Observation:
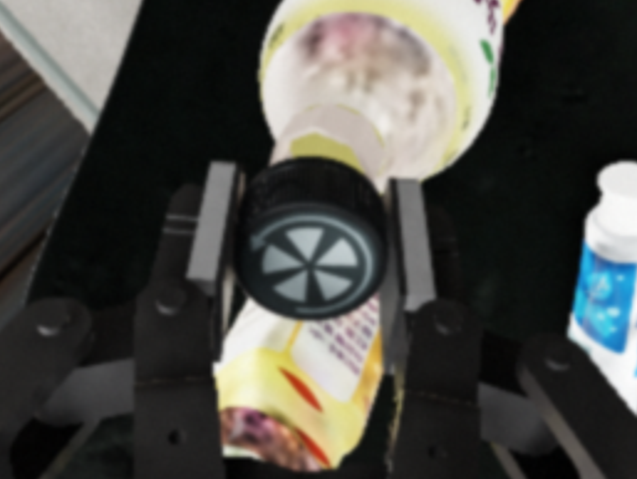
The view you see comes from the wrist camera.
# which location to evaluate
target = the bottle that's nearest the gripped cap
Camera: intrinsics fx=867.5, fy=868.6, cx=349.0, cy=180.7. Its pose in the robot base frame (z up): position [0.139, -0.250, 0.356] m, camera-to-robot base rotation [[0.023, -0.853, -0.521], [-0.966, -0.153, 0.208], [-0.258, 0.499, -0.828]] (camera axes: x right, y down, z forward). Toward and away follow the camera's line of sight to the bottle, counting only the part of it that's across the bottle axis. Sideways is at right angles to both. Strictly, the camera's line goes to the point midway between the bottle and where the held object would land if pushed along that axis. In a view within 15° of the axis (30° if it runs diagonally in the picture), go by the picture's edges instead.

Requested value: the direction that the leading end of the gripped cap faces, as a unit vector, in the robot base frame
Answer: [0.03, 0.27, -0.96]

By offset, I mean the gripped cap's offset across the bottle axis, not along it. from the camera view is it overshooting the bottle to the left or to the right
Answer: to the right

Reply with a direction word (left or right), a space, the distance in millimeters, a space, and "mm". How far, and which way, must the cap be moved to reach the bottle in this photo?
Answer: left 3.0 mm

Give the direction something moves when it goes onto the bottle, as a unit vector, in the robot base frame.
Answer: [0.00, 0.00, -1.00]

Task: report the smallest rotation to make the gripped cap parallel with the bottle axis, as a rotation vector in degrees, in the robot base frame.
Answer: [-15, 2, 0]

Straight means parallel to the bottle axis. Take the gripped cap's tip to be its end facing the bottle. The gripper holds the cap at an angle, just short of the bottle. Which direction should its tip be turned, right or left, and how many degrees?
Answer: Right, 15 degrees

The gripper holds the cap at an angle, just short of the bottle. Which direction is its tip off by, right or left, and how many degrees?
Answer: Left, 15 degrees

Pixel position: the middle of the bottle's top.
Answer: (319, 176)

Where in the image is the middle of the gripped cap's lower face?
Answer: (312, 218)

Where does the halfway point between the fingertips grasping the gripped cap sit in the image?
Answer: (311, 221)

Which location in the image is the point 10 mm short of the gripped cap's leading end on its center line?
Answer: (310, 246)

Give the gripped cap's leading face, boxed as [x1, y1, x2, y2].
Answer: [238, 155, 385, 275]

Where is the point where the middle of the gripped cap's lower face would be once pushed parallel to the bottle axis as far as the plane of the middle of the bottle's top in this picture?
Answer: (333, 179)
